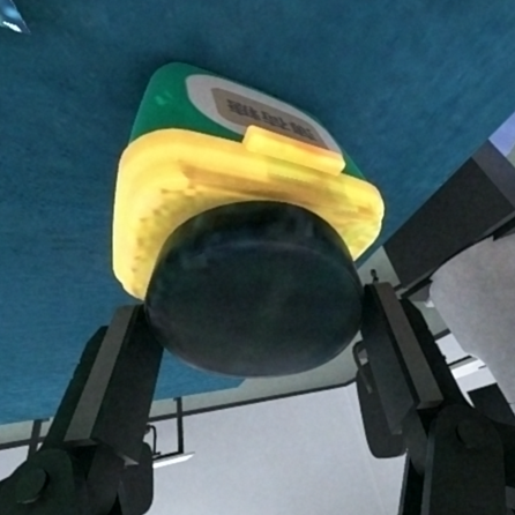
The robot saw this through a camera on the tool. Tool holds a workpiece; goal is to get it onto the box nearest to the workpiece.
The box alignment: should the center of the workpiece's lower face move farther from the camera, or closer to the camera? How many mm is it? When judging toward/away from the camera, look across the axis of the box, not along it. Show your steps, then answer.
Leading end at x=261, y=290, box at x=256, y=262
Gap along the axis ≈ 13.2 mm
Pushed straight on, it lands at x=254, y=258
Its miss has a component of 5.0 px closer to the camera
Scale that way ≈ 1.54 px/mm
Offset = 5.0 / 1.54 = 3.2 mm
So: 3.2 mm farther
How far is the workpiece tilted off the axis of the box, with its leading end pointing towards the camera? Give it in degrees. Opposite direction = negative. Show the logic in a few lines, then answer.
If it were straight, the workpiece would be seen about 62° from end-on
It's seen about 47° from end-on
Its tail end leans 62 - 47 = 15° closer to the camera, so its leading end points farther from the camera
So: -15
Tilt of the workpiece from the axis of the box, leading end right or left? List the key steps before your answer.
Leading end at x=261, y=290
10 mm back along its center line: x=262, y=314
If it were straight, that would be at x=266, y=318
The difference has a component of 3.9 px left
At about 3.24 px/mm, that's 3.9 / 3.24 = 1.2 mm
Its tail end leans asin(1.2 / 10) = 7° that way, so its leading end points right
So: right
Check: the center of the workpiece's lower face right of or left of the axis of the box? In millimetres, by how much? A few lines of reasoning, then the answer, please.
Leading end at x=261, y=290, box at x=256, y=262
Gap along the axis ≈ 13.2 mm
Pushed straight on, it lands at x=254, y=258
Its miss has a component of 1.4 px left
Scale that way ≈ 2.8 px/mm
Offset = 1.4 / 2.8 = 0.5 mm
So: 0.5 mm left
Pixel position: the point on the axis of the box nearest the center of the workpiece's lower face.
x=263, y=294
